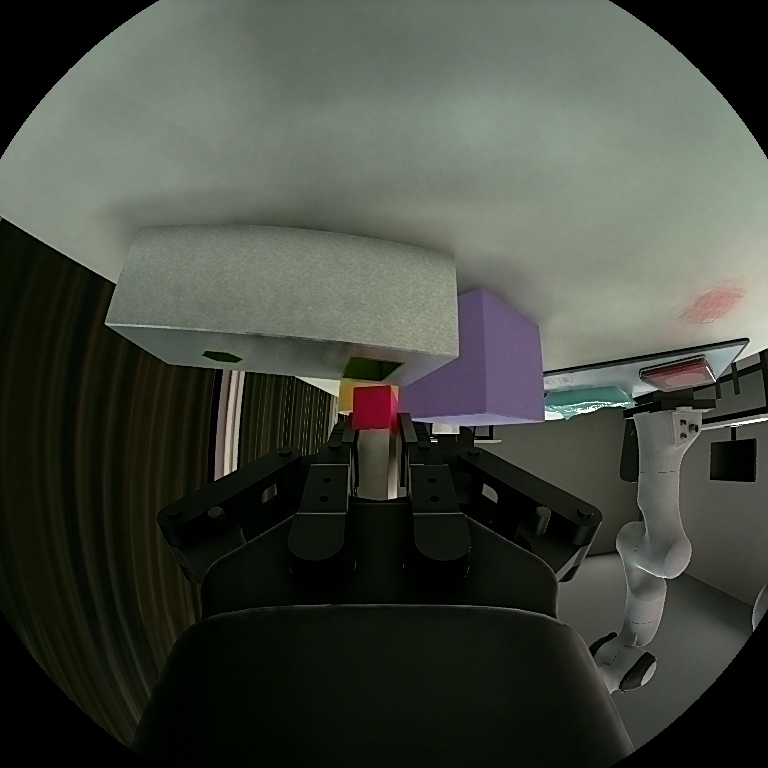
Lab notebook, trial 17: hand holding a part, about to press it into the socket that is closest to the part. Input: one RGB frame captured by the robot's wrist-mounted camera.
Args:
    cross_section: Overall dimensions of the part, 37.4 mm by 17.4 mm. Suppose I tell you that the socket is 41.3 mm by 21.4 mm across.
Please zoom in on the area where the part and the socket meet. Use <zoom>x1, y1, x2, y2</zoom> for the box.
<zoom>280, 340, 490, 550</zoom>
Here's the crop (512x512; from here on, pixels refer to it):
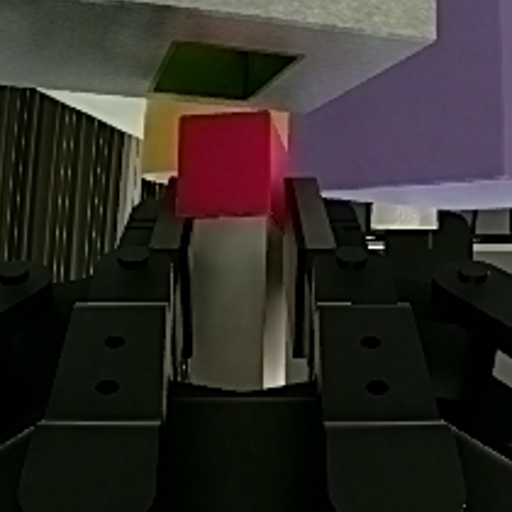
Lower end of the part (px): [240, 141]
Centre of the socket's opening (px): [216, 76]
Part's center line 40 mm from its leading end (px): [241, 334]
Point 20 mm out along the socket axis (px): [210, 177]
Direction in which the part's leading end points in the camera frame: [-0.01, -0.94, 0.33]
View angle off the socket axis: 76.7 degrees
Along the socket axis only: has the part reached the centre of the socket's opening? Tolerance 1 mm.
No
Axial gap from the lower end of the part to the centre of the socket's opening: 11.0 mm
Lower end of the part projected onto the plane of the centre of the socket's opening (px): [243, 89]
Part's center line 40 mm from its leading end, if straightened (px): [230, 333]
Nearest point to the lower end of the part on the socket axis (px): [213, 131]
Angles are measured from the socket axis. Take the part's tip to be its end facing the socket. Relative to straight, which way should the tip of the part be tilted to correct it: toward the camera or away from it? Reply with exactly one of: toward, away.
toward
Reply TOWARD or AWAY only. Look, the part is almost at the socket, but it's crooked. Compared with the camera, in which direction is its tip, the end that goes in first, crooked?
AWAY
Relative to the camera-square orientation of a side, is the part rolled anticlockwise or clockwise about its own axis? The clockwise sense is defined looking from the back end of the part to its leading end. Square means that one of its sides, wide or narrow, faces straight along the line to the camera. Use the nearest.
Anticlockwise
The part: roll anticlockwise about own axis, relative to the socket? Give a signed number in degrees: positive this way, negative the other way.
22.9
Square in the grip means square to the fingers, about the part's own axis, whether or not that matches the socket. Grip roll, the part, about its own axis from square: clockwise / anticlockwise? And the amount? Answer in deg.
Anticlockwise, 9.9 degrees
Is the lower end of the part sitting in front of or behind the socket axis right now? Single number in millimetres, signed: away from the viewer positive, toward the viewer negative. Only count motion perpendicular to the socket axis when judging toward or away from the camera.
10.9
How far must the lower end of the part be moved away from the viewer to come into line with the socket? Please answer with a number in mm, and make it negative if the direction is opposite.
-10.9
